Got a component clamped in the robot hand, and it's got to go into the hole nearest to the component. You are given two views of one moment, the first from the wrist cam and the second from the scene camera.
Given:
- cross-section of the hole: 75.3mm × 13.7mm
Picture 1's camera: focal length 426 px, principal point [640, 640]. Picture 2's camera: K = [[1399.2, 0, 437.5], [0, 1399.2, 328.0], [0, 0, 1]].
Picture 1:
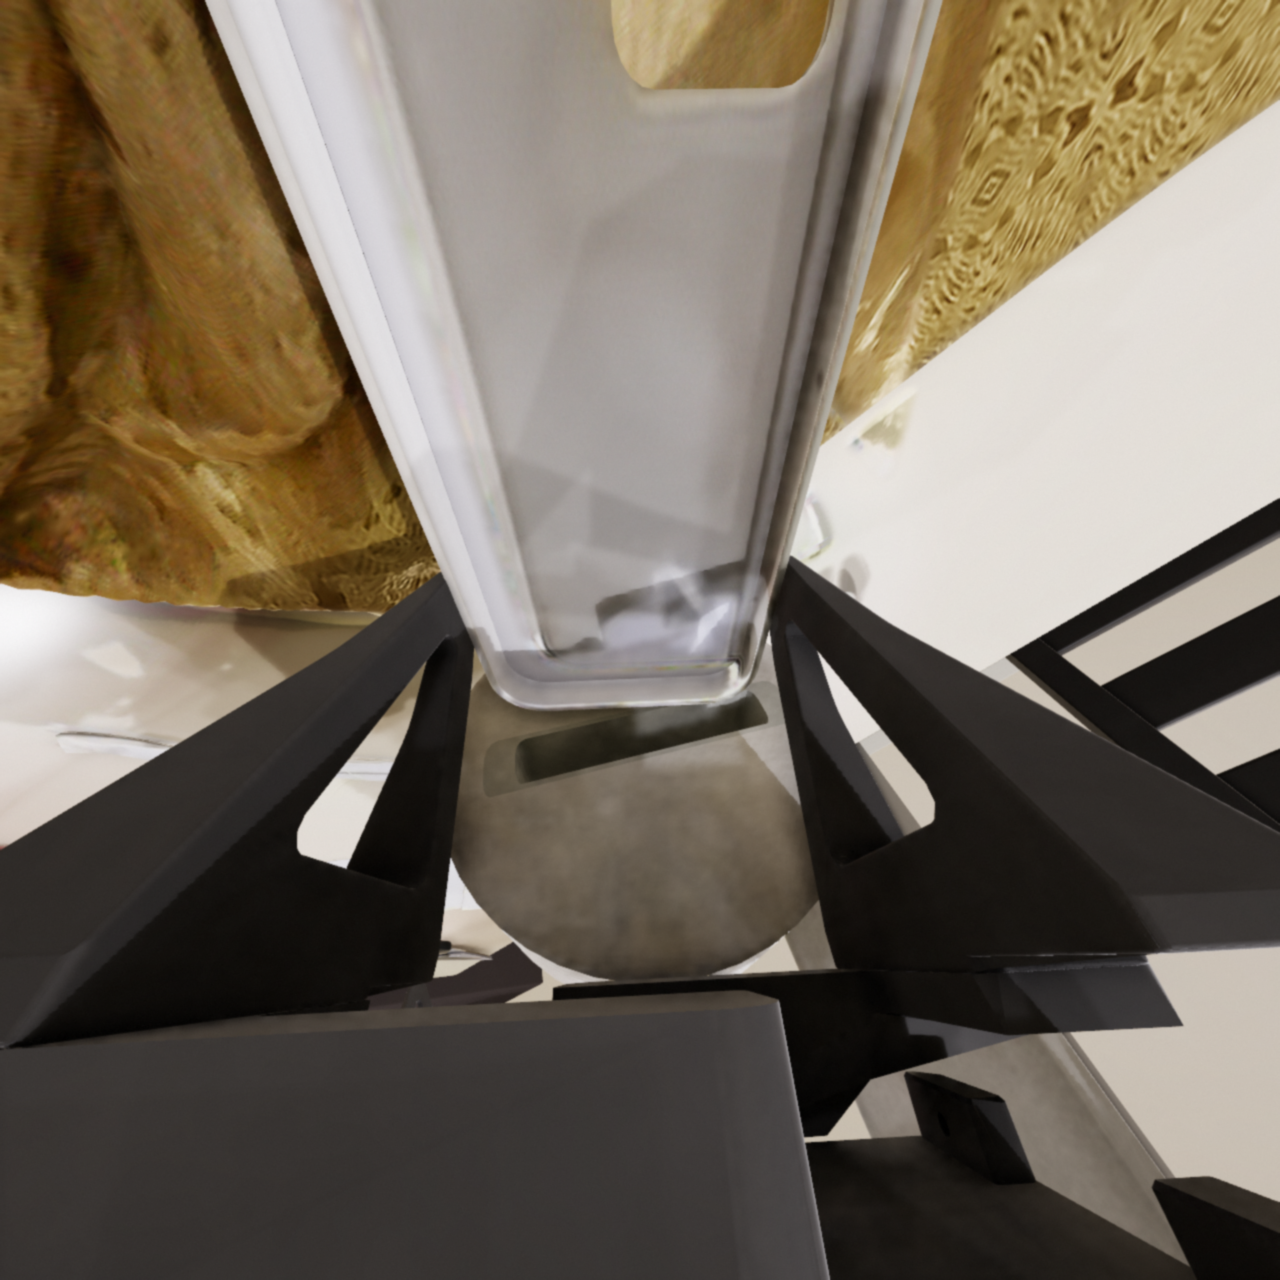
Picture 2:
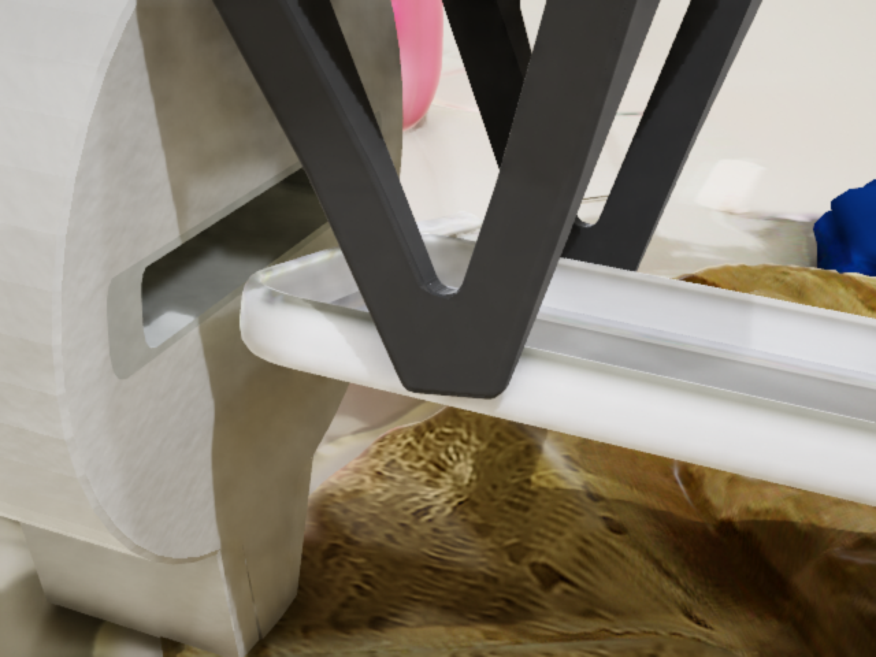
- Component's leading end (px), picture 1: [626, 695]
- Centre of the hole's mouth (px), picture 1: [644, 731]
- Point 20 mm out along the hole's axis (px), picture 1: [645, 689]
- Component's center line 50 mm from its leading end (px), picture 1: [618, 551]
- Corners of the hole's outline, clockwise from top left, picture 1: [512, 741], [751, 687], [771, 722], [516, 785]
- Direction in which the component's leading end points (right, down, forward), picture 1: [0.01, 0.71, 0.70]
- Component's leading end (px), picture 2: [312, 279]
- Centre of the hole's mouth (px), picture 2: [267, 228]
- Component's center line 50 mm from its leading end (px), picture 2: [592, 339]
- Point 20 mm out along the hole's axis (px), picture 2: [374, 250]
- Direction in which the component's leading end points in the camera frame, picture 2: [-0.93, -0.20, 0.31]
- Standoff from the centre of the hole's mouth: 0.69 cm
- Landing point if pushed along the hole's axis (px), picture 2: [276, 271]
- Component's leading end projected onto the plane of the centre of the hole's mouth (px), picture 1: [626, 709]
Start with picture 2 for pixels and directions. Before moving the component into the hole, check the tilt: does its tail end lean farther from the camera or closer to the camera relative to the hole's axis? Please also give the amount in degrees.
Farther, 1°
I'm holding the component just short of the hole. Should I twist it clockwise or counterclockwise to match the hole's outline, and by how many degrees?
Counterclockwise, 13 degrees.
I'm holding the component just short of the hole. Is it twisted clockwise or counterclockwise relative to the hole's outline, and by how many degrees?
Clockwise, 13 degrees.
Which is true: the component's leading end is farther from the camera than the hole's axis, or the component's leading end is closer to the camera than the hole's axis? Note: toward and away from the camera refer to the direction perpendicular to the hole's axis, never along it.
Farther
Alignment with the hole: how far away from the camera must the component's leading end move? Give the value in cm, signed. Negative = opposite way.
-0.68
